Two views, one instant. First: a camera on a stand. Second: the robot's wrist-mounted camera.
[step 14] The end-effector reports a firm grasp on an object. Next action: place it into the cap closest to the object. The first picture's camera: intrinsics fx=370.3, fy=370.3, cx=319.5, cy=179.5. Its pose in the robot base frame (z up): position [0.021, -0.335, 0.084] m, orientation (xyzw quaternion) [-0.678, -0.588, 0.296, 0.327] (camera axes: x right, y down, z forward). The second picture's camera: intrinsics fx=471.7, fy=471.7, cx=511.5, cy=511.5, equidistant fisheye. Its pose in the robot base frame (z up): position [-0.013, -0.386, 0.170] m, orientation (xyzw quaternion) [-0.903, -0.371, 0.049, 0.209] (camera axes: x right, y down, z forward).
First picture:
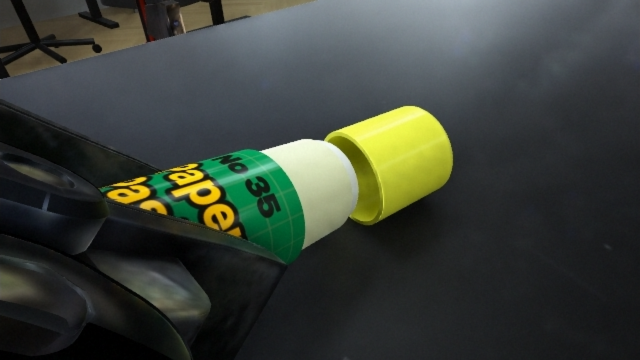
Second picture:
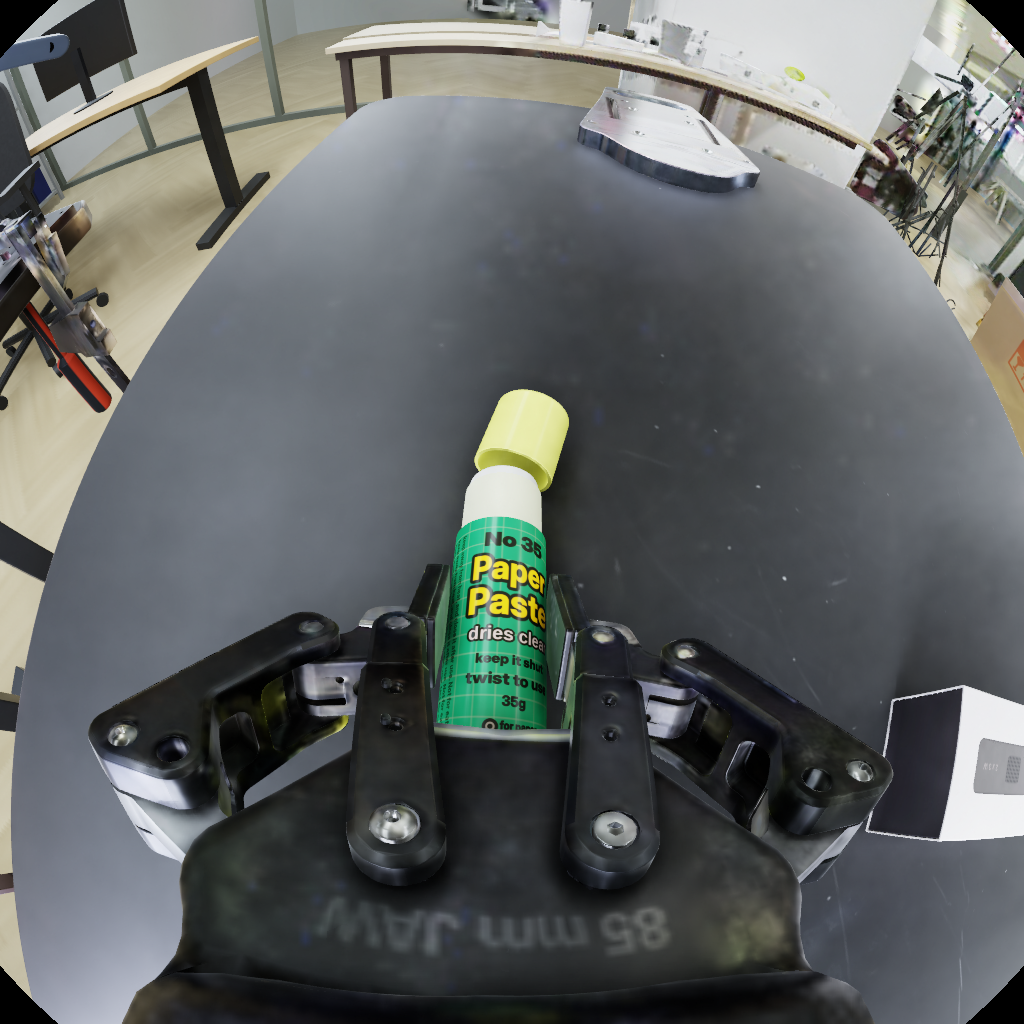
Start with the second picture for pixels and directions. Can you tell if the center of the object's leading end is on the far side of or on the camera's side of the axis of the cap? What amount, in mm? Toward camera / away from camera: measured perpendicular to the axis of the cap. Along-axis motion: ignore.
2.6 mm to the camera's side
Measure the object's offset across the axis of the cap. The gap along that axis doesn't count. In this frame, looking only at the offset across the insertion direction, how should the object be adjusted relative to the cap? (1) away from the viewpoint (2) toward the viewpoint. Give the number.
1
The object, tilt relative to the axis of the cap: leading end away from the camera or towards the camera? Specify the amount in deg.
16° away
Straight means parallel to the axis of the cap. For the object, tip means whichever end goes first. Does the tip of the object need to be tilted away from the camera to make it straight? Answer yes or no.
no
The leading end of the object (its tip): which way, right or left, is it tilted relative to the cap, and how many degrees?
Left, 13°
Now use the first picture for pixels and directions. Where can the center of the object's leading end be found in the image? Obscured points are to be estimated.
(324, 181)
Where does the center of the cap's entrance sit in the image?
(349, 179)
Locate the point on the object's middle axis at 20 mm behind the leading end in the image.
(274, 203)
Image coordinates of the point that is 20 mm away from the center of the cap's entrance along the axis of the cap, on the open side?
(292, 204)
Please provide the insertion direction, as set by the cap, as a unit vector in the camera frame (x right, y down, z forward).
[0.83, -0.36, 0.43]
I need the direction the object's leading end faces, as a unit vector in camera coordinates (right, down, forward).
[0.64, -0.27, 0.72]
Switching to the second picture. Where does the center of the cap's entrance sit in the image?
(512, 472)
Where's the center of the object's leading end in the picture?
(503, 487)
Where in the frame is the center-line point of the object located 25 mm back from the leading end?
(500, 544)
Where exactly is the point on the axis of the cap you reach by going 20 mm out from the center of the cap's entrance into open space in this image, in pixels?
(495, 518)
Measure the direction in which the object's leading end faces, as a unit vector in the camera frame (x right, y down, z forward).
[0.03, -0.79, 0.62]
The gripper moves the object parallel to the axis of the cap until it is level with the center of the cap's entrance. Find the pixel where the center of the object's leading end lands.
(511, 468)
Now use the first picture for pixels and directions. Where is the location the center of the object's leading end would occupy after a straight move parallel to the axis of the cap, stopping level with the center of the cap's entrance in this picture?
(348, 171)
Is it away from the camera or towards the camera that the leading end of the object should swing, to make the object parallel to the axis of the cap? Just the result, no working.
Towards
